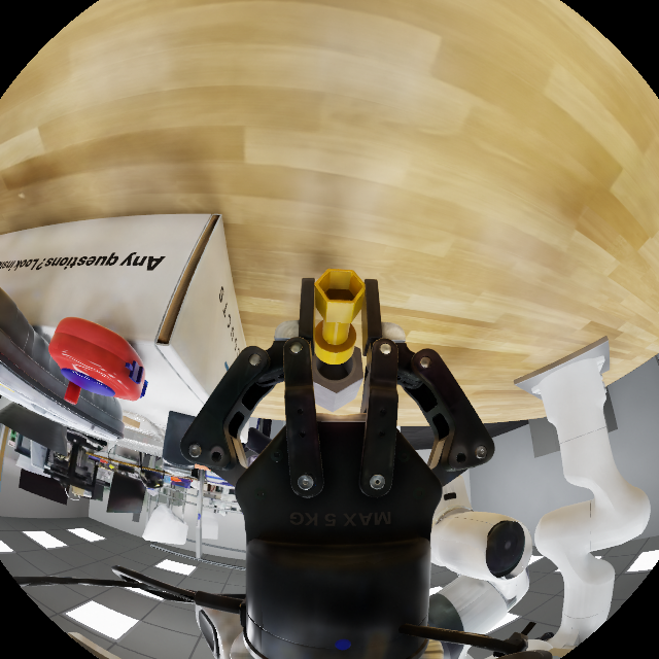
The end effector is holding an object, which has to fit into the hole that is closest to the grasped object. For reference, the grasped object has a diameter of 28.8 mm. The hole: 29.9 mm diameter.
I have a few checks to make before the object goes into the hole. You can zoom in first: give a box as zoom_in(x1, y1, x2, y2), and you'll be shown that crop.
zoom_in(240, 270, 380, 410)
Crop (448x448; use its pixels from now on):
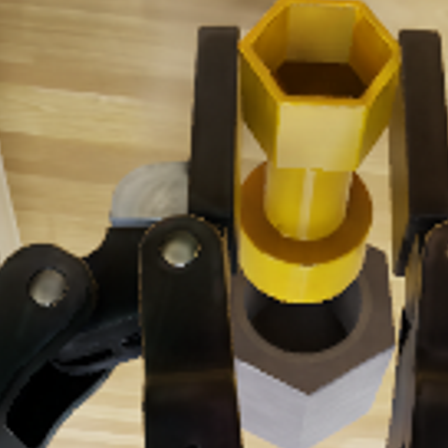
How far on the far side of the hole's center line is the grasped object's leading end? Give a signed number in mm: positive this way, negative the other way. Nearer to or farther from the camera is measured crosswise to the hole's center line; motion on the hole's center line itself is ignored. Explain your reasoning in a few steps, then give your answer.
Leading end at [300, 247], hole at [303, 298]
Gap along the axis ≈ 27.7 mm
Pushed straight in, it lands at [294, 299]
Its miss has a component of 1.7 px closer to the camera
Scale that way ≈ 3.58 px/mm
Offset = 1.7 / 3.58 = 0.5 mm
Answer: -0.5
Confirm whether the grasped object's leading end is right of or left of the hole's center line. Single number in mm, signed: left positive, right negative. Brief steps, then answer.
Leading end at [300, 247], hole at [303, 298]
Gap along the axis ≈ 27.7 mm
Pushed straight in, it lands at [294, 299]
Its miss has a component of 8.7 px left
Scale that way ≈ 3.97 px/mm
Offset = 8.7 / 3.97 = 2.2 mm
Answer: +2.2
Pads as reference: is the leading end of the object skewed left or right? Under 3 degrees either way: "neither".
neither
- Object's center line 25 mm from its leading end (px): [307, 184]
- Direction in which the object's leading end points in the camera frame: [-0.04, 0.56, 0.83]
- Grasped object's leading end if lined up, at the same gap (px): [310, 246]
